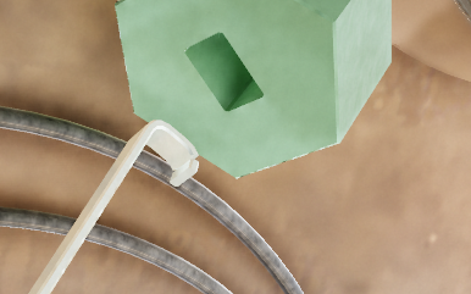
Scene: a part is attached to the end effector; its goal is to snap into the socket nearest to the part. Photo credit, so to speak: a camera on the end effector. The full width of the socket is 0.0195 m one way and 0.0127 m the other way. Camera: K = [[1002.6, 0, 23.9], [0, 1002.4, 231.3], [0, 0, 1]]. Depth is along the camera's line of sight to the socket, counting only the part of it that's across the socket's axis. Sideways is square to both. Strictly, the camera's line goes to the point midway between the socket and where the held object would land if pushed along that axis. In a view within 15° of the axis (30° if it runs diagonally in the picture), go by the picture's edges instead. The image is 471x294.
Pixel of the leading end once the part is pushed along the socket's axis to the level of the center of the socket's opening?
(230, 69)
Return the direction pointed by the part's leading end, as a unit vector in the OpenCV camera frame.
[0.48, -0.69, 0.55]
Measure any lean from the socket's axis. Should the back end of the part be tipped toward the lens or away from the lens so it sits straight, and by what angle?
Toward the lens, 3.4°
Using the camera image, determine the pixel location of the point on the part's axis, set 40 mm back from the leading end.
(93, 266)
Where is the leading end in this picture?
(171, 140)
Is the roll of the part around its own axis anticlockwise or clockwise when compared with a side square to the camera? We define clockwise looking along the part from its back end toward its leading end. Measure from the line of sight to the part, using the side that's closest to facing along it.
clockwise
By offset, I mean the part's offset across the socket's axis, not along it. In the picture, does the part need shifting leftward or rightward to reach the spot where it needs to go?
It needs shifting leftward.
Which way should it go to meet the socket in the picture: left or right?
Left
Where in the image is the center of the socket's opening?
(223, 72)
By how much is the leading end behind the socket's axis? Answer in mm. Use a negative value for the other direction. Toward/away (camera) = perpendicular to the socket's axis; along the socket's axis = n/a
-2
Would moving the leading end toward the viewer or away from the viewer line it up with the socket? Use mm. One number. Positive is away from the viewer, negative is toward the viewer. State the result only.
2
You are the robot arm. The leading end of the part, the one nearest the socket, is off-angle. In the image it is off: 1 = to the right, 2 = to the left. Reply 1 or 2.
2
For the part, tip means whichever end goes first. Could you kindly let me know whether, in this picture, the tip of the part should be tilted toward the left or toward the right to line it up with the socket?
The tip should be tilted toward the right.
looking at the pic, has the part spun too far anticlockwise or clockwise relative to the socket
anticlockwise
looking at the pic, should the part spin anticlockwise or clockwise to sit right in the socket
clockwise
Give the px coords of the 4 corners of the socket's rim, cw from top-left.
(182, 50), (221, 30), (265, 96), (225, 112)
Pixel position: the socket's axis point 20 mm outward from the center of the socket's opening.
(187, 116)
